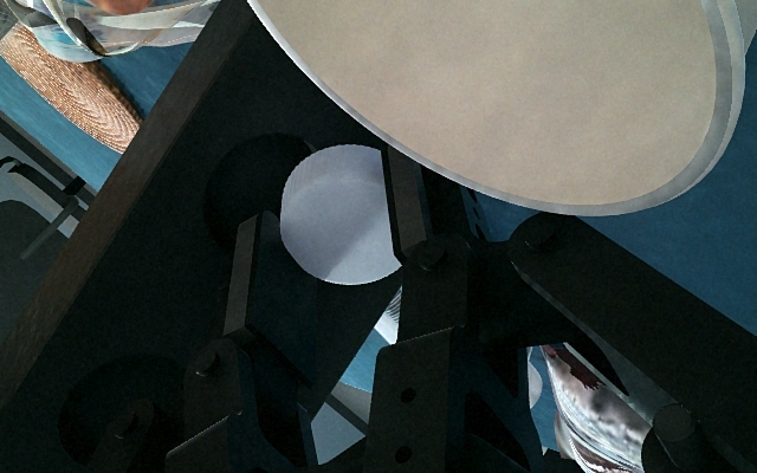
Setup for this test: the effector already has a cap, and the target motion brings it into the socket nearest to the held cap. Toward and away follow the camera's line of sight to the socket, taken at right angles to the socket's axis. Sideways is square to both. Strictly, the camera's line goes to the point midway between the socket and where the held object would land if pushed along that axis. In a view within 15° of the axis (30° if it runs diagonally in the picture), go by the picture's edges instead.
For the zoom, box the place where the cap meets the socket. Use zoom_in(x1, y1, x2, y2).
zoom_in(80, 50, 430, 400)
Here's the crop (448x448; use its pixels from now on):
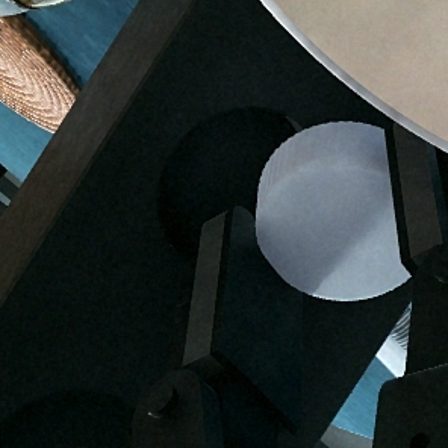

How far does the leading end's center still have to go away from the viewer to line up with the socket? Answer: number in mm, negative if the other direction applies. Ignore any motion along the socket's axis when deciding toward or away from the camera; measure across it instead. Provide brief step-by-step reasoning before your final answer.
Leading end at (345, 196), socket at (242, 192)
Gap along the axis ≈ 18.3 mm
Pushed straight in, it lands at (302, 166)
Its miss has a component of 31.2 px away from the viewer
Scale that way ≈ 4.47 px/mm
Offset = 31.2 / 4.47 = 7.0 mm
So: -7.0

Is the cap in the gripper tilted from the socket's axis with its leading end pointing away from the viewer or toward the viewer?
away

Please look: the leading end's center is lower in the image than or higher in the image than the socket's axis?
higher

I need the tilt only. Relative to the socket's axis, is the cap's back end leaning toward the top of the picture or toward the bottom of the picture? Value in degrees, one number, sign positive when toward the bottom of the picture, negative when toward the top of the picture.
28

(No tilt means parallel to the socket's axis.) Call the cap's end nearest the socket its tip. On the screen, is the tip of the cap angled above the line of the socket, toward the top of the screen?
Yes
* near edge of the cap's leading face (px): (286, 139)
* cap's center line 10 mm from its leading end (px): (345, 228)
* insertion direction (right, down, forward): [-0.49, -0.36, 0.79]
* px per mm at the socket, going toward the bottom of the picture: 5.2
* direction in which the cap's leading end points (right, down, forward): [-0.02, -0.59, 0.81]
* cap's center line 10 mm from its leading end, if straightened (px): (372, 215)
